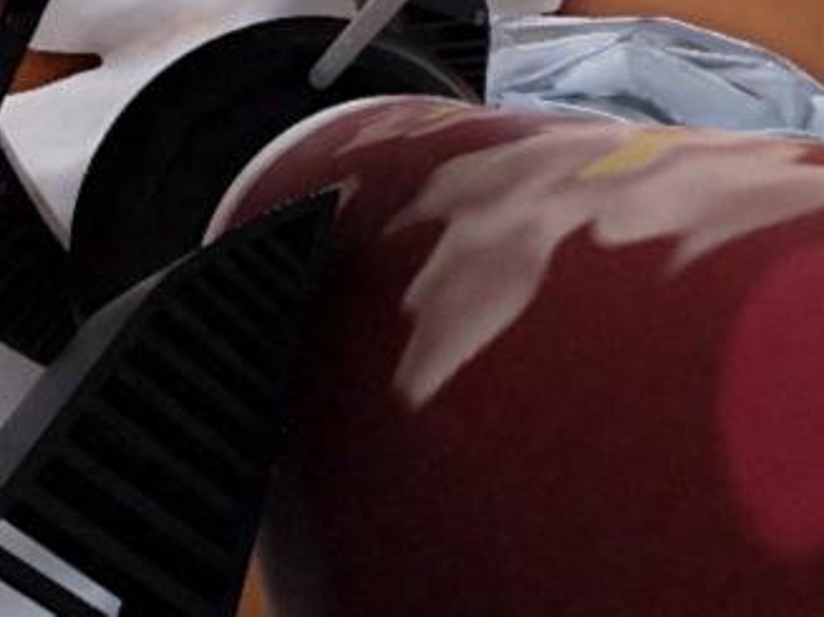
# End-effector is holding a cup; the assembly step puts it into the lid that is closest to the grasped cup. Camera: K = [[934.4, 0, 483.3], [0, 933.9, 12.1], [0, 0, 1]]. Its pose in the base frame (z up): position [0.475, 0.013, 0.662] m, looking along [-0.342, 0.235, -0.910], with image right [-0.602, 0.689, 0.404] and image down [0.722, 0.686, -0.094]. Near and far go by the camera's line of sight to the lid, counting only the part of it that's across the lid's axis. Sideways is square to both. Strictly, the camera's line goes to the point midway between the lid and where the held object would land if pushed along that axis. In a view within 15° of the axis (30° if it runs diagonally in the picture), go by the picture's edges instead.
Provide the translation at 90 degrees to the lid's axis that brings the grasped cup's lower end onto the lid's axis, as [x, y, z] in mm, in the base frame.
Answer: [0.3, -4.4, 0.0]

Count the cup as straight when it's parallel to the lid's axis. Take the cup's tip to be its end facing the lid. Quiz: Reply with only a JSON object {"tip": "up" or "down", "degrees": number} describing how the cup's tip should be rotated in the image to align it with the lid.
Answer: {"tip": "down", "degrees": 4}

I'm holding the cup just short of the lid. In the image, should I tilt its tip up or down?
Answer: Down

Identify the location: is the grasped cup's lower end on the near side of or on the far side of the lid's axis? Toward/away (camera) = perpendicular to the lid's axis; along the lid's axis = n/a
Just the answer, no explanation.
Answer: Far side

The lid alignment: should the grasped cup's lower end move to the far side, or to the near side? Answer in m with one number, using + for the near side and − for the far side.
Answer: +0.0044

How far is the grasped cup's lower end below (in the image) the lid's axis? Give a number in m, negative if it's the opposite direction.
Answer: +0.0005

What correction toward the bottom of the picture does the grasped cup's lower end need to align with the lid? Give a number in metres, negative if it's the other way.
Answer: -0.0005

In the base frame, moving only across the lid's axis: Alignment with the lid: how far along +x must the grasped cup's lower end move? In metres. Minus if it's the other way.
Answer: +0.0003

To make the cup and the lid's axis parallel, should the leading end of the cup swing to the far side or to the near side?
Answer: Far side

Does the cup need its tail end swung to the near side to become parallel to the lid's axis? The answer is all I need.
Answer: Yes

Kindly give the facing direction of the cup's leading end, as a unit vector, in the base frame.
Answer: [-0.06, -0.10, -0.99]

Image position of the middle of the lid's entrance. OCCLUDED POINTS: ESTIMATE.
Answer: (327, 249)

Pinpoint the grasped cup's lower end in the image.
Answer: (384, 283)

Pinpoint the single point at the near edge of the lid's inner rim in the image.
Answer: (164, 159)

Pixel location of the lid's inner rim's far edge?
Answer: (473, 328)

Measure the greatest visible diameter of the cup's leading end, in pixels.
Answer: 393

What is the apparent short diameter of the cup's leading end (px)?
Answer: 340

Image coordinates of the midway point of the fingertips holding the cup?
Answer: (554, 206)

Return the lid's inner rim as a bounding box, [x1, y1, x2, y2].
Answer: [135, 68, 493, 441]

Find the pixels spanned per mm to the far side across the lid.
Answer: 5.0

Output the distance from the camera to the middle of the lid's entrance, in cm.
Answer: 18.9 cm

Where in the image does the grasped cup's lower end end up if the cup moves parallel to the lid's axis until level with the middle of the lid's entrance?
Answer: (345, 261)

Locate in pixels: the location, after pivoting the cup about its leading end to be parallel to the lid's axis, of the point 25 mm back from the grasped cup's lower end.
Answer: (436, 312)

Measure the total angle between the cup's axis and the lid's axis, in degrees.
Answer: 7
